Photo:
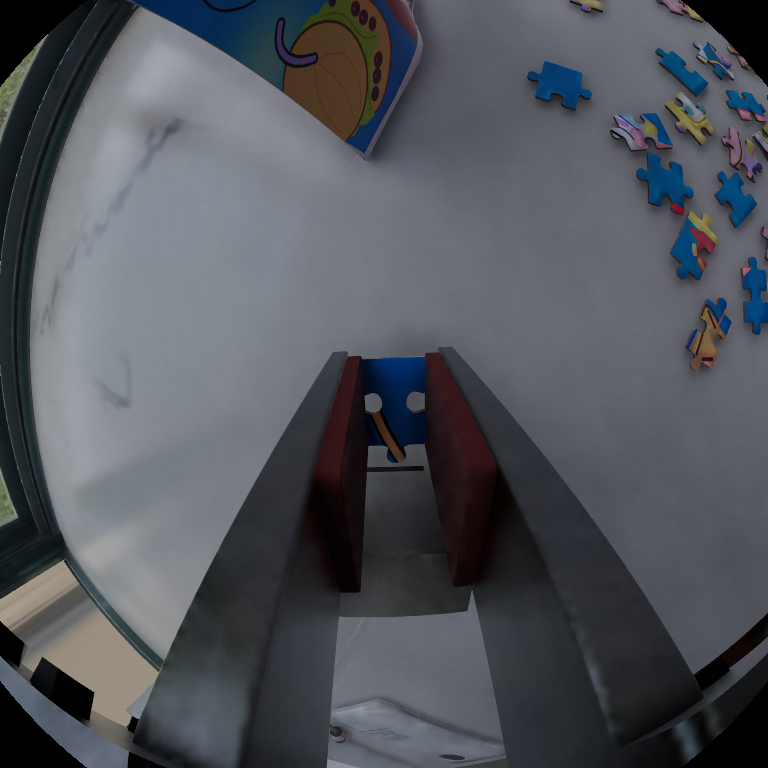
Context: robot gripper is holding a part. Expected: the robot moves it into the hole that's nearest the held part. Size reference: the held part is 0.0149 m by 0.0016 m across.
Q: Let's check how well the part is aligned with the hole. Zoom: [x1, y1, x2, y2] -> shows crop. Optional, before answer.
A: [290, 320, 540, 570]
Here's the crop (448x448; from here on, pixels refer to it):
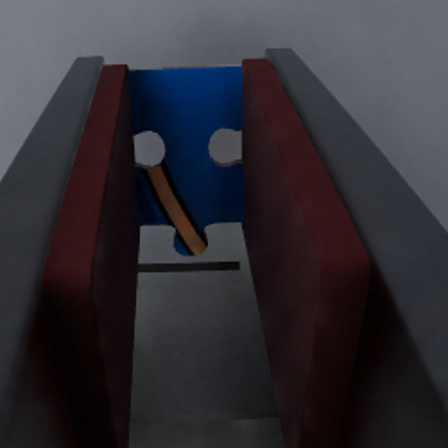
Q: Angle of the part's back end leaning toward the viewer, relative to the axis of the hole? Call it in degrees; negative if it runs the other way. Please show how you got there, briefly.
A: If it were straight, the part would be seen about 64° from end-on
It's seen about 64° from end-on
Its back end leans 64 - 64 = 0°
Answer: 0
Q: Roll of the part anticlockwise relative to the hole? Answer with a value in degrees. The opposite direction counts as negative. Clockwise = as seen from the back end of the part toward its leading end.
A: -3
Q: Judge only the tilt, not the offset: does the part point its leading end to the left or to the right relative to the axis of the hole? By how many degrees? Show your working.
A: Leading end at [190, 253]
20 mm back along its center line: [185, 106]
If it were straight, that would be at [189, 105]
The difference has a component of 4.4 px to the left
At about 8.16 px/mm, that's 4.4 / 8.16 = 0.5 mm
Its back end leans asin(0.5 / 20) = 1° that way, so its leading end points to the right
Answer: right, 1°
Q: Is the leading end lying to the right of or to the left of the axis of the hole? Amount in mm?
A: right, 0.4 mm
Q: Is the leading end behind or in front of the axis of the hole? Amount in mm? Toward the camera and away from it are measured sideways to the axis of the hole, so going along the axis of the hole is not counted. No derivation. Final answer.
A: in front, 10.7 mm
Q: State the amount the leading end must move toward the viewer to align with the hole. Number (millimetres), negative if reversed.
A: -10.7
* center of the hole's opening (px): [188, 267]
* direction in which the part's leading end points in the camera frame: [0.05, 0.97, 0.22]
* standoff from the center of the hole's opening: 7.5 mm
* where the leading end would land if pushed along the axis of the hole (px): [191, 302]
